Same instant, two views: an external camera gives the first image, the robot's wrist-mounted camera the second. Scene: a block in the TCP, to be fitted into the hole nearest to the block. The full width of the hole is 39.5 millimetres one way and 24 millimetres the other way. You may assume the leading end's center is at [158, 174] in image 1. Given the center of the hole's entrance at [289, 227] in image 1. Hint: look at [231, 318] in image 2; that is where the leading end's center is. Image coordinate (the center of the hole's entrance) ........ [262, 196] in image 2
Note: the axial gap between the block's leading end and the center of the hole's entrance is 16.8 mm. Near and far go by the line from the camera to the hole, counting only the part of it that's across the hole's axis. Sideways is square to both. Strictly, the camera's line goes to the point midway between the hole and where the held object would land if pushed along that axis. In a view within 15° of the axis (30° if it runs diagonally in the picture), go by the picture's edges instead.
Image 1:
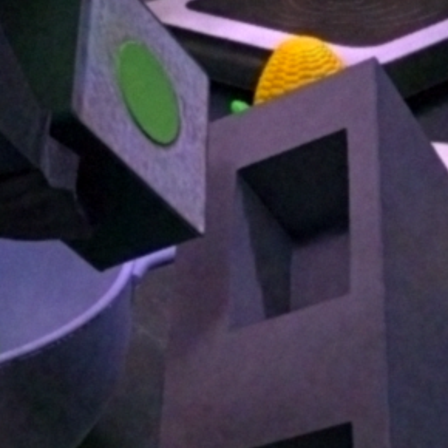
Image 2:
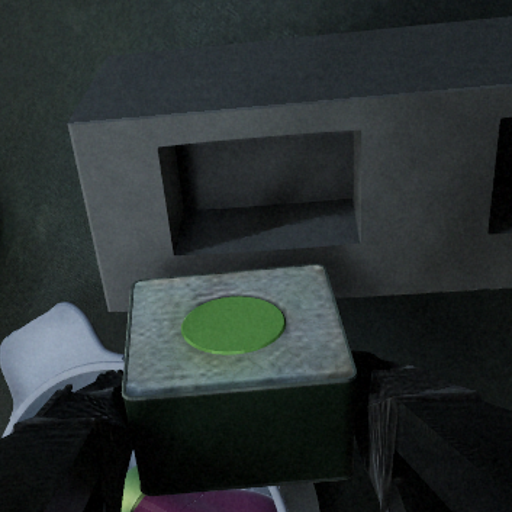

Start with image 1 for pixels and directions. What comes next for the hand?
Tilt the block's tail end 3.7° right and 4.6° away from the camera, pivoting on its leading end. Move the block 12.0 mm right and 15.2 mm toward the camera. Then guide it straight in.
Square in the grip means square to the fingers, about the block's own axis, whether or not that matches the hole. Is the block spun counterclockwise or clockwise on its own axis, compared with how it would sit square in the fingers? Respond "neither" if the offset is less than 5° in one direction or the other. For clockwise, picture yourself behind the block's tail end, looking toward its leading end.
neither
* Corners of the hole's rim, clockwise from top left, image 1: [235, 170], [347, 126], [351, 293], [227, 332]
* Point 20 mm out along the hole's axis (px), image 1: [233, 158]
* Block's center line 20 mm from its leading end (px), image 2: [237, 377]
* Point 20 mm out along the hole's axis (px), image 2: [260, 241]
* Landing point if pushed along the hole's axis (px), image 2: [235, 277]
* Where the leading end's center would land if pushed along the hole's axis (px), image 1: [205, 228]
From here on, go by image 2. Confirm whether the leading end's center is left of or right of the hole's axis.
Left
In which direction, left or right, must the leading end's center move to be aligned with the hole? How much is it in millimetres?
Right, 4.4 mm
